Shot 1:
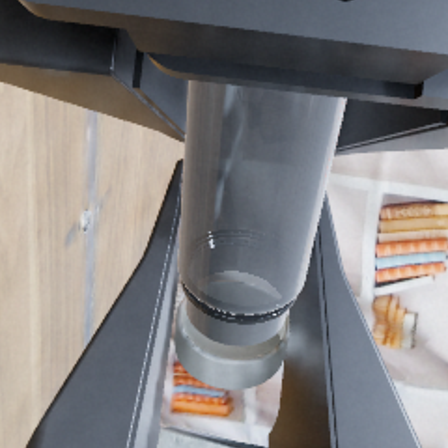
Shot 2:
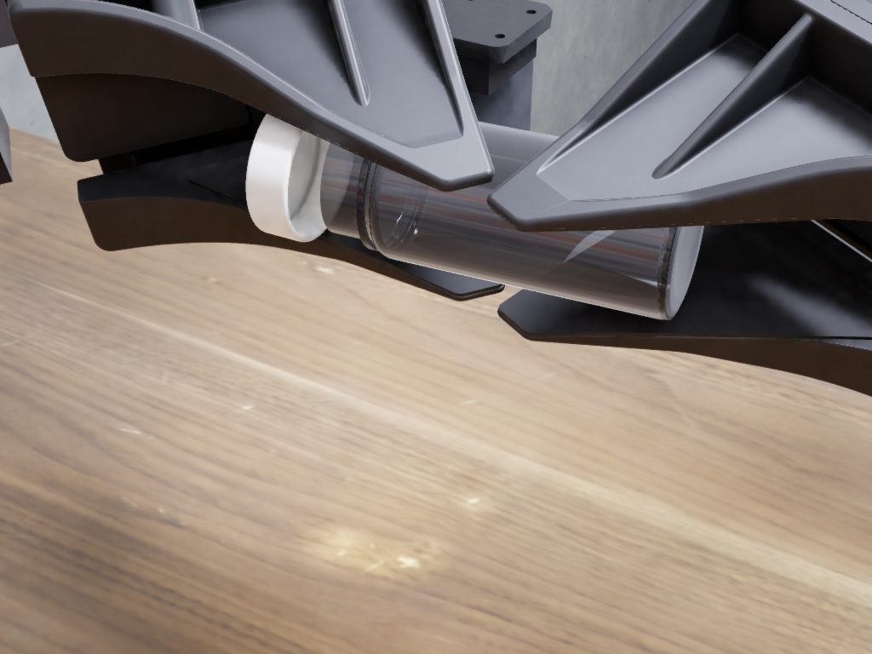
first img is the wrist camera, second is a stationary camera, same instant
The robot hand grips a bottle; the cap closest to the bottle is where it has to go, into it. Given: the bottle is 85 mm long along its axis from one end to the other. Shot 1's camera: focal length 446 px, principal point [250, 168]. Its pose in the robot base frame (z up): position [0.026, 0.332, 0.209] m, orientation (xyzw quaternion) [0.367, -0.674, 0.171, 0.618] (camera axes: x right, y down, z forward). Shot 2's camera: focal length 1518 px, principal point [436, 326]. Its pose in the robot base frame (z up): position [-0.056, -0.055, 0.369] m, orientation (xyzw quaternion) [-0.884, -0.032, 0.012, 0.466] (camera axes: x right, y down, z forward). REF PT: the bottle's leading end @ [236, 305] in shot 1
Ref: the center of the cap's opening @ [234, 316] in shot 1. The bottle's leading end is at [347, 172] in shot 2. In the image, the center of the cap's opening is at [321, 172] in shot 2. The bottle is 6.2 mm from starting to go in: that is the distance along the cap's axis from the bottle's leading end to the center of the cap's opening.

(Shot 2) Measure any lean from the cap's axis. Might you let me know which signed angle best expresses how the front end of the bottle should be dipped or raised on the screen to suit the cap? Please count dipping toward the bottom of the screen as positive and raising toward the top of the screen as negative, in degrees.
-2°

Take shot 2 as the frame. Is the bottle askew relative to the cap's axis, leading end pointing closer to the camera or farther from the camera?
Closer

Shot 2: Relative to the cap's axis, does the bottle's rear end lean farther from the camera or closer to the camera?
Farther

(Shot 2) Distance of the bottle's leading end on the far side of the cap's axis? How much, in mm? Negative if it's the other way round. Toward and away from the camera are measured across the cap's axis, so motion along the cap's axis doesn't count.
1.3
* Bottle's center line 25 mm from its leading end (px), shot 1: [245, 237]
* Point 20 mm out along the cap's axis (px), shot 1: [241, 263]
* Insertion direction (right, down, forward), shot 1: [-0.12, 0.90, 0.41]
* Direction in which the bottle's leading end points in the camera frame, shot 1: [-0.12, 0.88, 0.46]
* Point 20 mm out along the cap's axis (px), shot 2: [394, 190]
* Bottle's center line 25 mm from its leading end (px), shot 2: [442, 192]
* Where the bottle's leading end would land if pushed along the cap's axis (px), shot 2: [324, 166]
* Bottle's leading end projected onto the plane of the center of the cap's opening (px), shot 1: [234, 320]
